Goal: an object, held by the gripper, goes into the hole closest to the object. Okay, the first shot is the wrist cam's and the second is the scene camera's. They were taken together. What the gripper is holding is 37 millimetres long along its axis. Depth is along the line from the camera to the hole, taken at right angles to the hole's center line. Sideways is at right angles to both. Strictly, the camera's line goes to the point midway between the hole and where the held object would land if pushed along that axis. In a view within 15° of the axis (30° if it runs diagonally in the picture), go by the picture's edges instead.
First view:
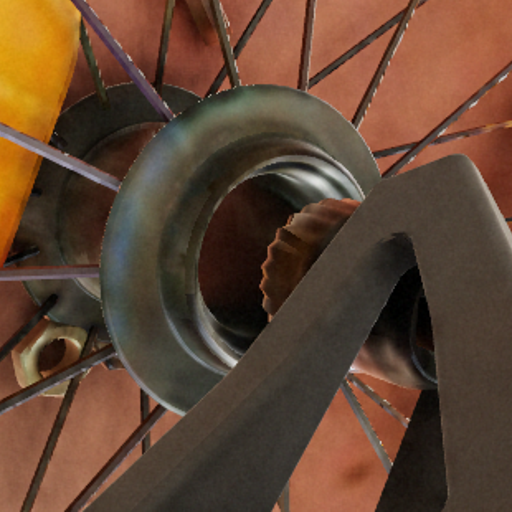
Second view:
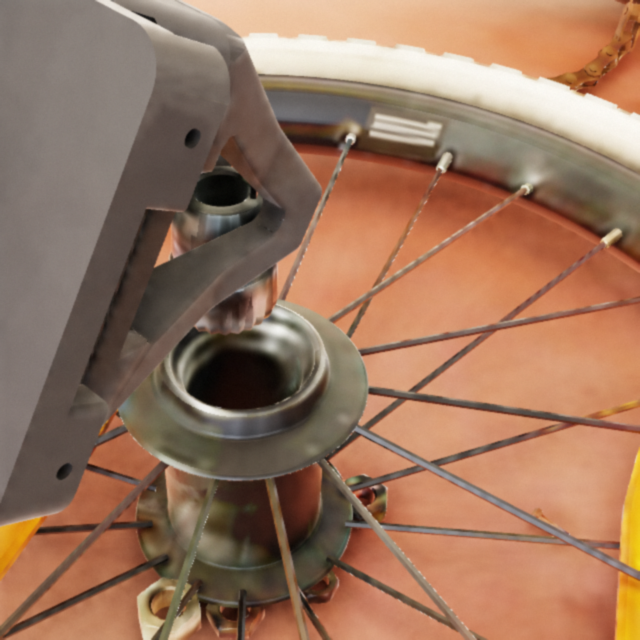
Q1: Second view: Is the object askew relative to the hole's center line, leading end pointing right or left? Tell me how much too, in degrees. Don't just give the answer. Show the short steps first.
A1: Leading end at (224, 303)
30 mm back along its center line: (221, 192)
If it were straight, that would be at (220, 193)
The difference has a component of 0.9 px right
At about 4.95 px/mm, that's 0.9 / 4.95 = 0.2 mm
Its back end leans asin(0.2 / 30) = 0° that way
Answer: 0°

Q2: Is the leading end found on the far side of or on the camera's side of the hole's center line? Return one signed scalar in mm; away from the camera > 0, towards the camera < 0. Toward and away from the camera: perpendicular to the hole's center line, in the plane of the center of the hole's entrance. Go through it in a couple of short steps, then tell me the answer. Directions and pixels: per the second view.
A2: The second view: leading end at (224, 303), hole at (242, 352)
The first view: leading end at (319, 273), hole at (289, 261)
Let g be the gap along the axis, d the offset away from the second view's camera, and s the offset to the right in the second view
s ≈ -3.8 mm
In the second view it looks 11.0 mm out along the axis: 0.71 g + 0.71 d + 0.01 s = 11.0
In the first view it looks 0.3 mm across the axis (down is positive): -0.92 d - 0.39 s = 0.3
Solving: g = 14.3 mm, d = 1.3 mm
Answer: 1.3

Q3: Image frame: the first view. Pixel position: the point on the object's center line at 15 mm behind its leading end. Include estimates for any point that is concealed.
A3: (380, 292)

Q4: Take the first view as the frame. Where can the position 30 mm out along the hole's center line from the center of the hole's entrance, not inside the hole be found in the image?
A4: (404, 300)

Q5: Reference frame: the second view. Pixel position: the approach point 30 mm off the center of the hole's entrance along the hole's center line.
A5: (240, 251)

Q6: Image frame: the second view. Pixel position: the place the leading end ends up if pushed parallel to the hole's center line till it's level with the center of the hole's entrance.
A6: (225, 349)

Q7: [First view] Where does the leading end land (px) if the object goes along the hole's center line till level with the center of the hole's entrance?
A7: (269, 256)
